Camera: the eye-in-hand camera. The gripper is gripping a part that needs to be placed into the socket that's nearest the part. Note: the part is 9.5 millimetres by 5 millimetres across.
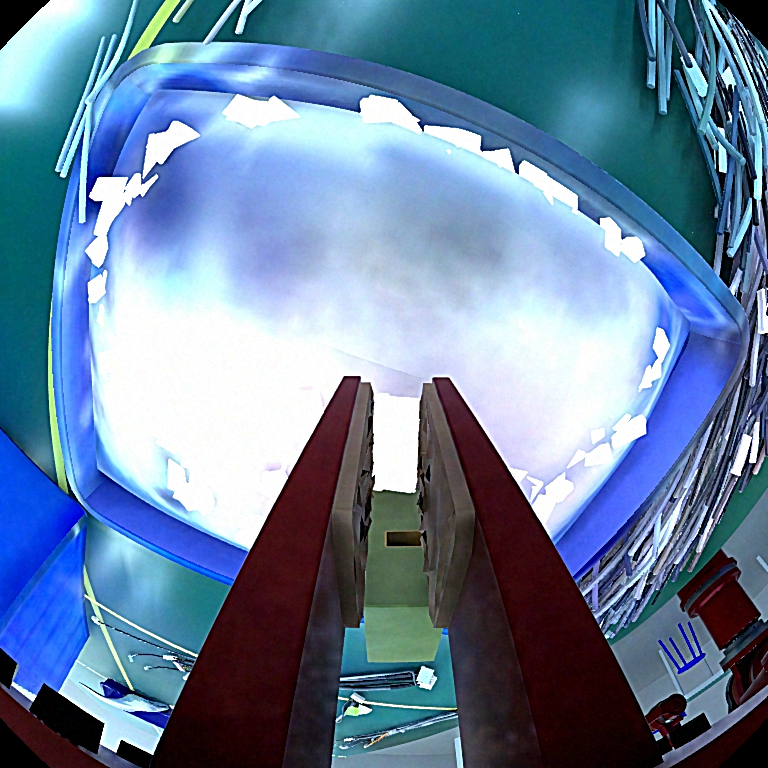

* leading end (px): [395, 488]
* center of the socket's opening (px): [404, 538]
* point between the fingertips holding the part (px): [395, 431]
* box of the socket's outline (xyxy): [386, 531, 423, 546]
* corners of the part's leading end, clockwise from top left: [378, 480], [419, 486], [414, 496], [371, 490]
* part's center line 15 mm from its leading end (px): [397, 423]
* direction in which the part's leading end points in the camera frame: [-0.01, 0.98, 0.18]
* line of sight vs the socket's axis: 43°
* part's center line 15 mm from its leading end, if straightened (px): [397, 429]
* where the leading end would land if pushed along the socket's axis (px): [393, 565]

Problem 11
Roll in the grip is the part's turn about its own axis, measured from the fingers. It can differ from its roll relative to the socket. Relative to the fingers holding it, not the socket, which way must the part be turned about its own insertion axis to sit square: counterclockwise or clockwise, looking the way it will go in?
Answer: Counterclockwise

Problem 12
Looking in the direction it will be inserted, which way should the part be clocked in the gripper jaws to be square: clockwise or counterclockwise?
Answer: Counterclockwise

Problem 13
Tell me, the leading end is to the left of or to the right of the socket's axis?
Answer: left

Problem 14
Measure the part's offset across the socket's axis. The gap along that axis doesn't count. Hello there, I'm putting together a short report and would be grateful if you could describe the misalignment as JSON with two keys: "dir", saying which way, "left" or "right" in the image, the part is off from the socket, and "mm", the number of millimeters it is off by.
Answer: {"dir": "left", "mm": 2.9}

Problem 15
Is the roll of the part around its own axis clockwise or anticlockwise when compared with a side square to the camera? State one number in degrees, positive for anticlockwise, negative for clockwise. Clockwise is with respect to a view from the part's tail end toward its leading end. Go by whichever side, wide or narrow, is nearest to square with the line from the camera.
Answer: -14

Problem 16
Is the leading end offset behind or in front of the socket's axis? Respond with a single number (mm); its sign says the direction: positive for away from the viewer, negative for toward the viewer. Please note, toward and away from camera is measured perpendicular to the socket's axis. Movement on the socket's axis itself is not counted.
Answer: -10.2

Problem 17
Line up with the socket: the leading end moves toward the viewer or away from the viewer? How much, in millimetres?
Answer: away, 10.2 mm

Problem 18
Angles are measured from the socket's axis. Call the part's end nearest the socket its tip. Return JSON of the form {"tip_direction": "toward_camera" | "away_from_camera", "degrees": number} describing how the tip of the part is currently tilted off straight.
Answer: {"tip_direction": "toward_camera", "degrees": 12}

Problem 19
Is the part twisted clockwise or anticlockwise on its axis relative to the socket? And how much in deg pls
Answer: clockwise, 17°

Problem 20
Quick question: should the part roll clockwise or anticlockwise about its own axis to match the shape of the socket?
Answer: anticlockwise
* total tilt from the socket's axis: 12°
